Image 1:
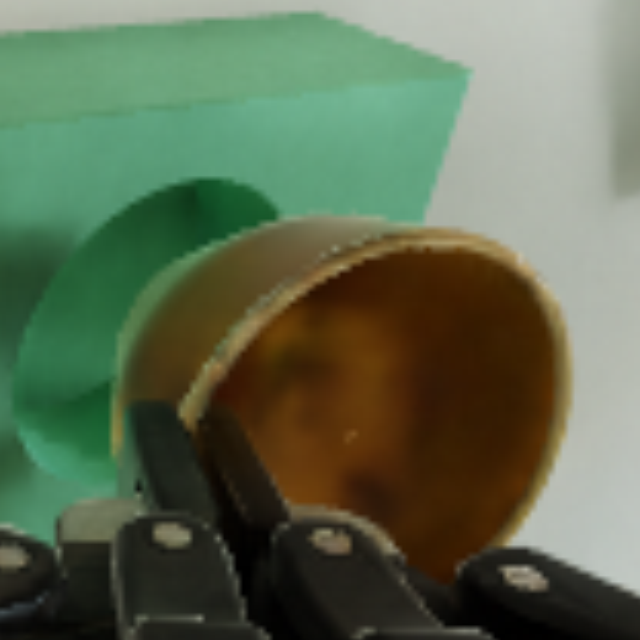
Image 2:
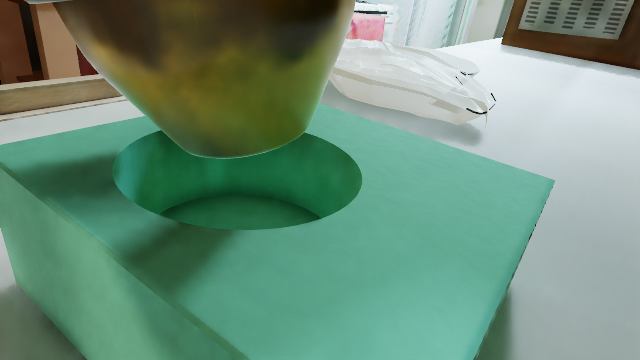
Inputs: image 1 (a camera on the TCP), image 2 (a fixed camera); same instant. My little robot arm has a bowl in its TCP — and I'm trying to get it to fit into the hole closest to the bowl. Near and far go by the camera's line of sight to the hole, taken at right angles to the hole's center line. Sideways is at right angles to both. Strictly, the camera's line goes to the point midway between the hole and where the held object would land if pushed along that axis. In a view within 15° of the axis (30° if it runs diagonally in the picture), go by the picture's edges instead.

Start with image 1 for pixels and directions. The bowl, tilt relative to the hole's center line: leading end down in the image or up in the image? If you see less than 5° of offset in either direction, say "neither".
neither
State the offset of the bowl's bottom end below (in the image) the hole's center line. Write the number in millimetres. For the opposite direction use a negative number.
-5.1
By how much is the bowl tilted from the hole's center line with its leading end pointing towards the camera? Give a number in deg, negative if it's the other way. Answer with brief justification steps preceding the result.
Leading end at (201, 339)
50 mm back along its center line: (375, 458)
If it were straight, that would be at (407, 490)
The difference has a component of 36.5 px closer to the camera
At about 3.16 px/mm, that's 36.5 / 3.16 = 11.6 mm
Its rear end leans asin(11.6 / 50) = 13° that way, so its leading end points farther from the camera
=> -13
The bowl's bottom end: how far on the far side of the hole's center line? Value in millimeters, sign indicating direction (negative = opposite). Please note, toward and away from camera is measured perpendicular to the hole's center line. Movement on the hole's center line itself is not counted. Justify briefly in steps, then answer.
Image 1: leading end at (201, 339), hole at (159, 341)
Image 2: leading end at (246, 131), hole at (245, 161)
Let g be the gap along the axis, d the offset away from image 1's camera, and s the offset downward in image 1
s ≈ -5.1 mm
In image 1 it looks 5.9 mm out along the axis: 0.77 g + 0.64 d + 0.01 s = 5.9
In image 2 it looks 0.1 mm across the axis (right is positive): 0.99 d + 0.14 s = 0.1
Solving: g = 7.0 mm, d = 0.8 mm
=> 0.8
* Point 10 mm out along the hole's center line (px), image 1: (192, 366)
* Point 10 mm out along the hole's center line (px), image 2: (246, 128)
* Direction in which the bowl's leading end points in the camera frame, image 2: [0.11, 0.86, 0.50]
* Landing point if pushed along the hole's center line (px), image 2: (245, 154)
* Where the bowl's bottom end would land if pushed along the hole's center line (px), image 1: (178, 321)
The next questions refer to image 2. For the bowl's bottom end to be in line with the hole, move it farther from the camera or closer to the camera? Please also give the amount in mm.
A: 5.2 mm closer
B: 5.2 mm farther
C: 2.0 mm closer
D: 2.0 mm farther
A
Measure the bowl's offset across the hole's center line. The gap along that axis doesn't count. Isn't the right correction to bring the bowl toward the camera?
Yes
